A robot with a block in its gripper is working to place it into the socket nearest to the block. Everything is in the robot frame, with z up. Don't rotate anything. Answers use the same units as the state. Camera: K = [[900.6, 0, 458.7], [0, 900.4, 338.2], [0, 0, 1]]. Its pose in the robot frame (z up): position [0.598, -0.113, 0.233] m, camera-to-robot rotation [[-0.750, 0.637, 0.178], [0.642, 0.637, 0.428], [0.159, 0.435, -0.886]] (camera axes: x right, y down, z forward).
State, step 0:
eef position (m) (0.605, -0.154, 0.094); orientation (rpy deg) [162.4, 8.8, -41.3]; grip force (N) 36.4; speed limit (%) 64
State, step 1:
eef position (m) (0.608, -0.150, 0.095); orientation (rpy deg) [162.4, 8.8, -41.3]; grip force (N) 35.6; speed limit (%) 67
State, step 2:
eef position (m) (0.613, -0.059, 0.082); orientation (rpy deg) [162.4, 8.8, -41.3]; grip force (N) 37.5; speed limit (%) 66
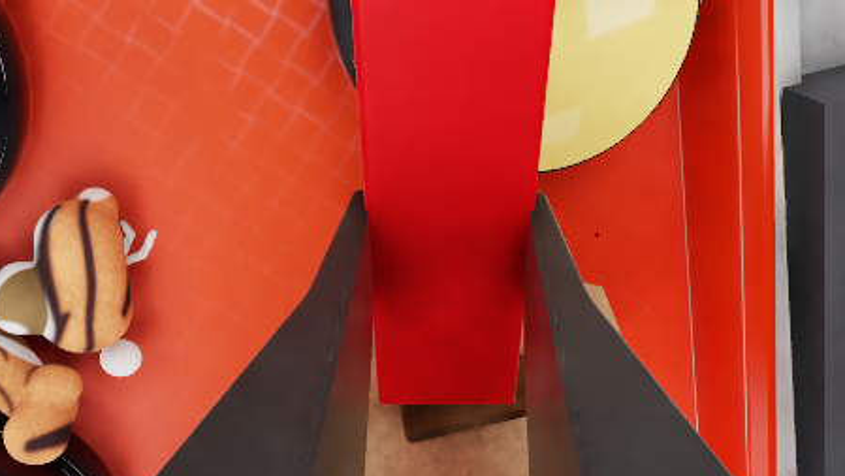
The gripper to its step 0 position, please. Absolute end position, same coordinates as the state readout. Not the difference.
(0.605, -0.154, 0.094)

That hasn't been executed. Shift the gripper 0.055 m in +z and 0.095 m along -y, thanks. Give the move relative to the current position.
(0.000, -0.095, 0.055)

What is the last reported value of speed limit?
66%
